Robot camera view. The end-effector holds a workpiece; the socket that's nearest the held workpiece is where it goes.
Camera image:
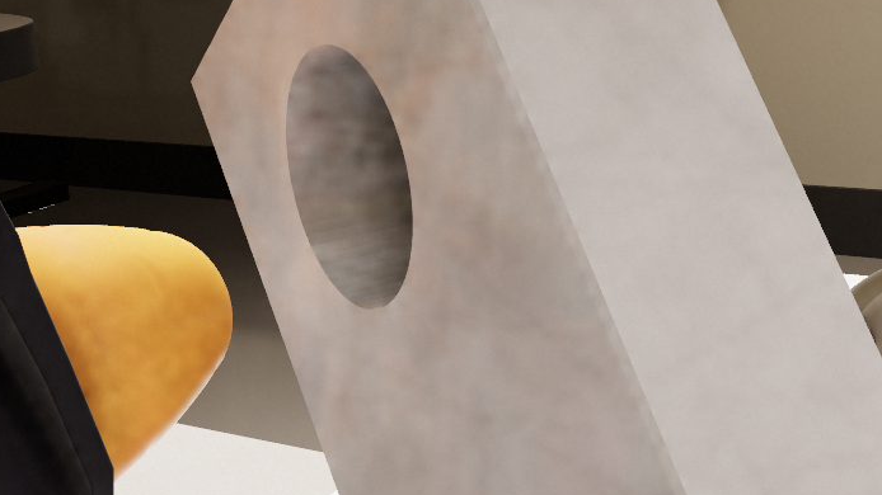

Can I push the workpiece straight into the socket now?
No. Swing the workpiece's back end 9° up in the image and 8° away from the camera, pivoting on its leading end. Move the workpiece 0.9 cm up in the image and 1.0 cm toward the camera. Then guide it straight in.

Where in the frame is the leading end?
[214, 287]

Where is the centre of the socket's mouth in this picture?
[345, 178]

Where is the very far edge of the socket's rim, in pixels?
[293, 192]

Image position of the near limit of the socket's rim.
[405, 161]

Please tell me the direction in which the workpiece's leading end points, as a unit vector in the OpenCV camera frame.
[0.74, -0.34, 0.58]

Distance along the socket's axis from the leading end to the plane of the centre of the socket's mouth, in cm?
1.5 cm

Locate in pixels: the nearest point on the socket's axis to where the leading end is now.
[225, 203]

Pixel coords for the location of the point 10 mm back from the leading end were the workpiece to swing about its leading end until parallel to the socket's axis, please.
[132, 307]

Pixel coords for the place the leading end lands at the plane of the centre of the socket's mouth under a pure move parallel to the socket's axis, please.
[328, 260]
